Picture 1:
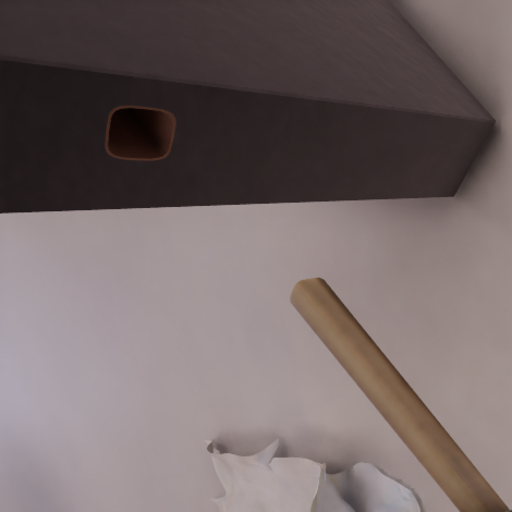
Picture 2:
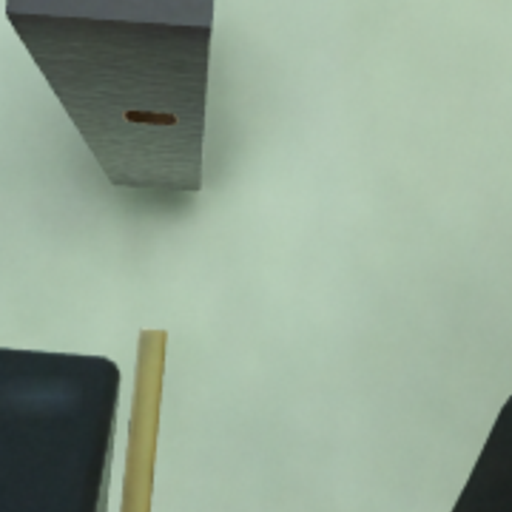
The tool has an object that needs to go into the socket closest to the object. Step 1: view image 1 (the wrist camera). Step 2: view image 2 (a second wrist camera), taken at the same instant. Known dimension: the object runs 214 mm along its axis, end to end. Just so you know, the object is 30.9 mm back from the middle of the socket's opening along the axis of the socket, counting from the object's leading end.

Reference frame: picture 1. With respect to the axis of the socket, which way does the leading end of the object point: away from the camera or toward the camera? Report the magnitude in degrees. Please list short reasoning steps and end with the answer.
If it were straight, the object would be seen about 59° from end-on
It's seen about 61° from end-on
Its rear end leans 61 - 59 = 2° away from the camera, so its leading end points toward the camera
Final answer: Toward, 2°
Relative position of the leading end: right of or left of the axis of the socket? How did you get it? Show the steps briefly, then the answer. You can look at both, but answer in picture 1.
Leading end at (305, 288), socket at (141, 134)
Gap along the axis ≈ 30.9 mm
Pushed straight in, it lands at (168, 118)
Its miss has a component of 31.9 px right
Scale that way ≈ 7.86 px/mm
Offset = 31.9 / 7.86 = 4.1 mm
Final answer: Right
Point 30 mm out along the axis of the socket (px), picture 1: (273, 301)
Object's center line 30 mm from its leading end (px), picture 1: (451, 469)
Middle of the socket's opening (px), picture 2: (150, 118)
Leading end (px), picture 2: (153, 329)
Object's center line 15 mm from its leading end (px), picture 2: (143, 433)
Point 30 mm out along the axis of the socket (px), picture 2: (134, 321)
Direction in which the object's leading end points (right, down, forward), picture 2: [0.09, -0.99, 0.12]
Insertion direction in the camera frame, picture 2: [0.07, -0.99, 0.14]
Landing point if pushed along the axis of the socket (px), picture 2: (169, 124)
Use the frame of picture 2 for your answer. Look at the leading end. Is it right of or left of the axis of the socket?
Right
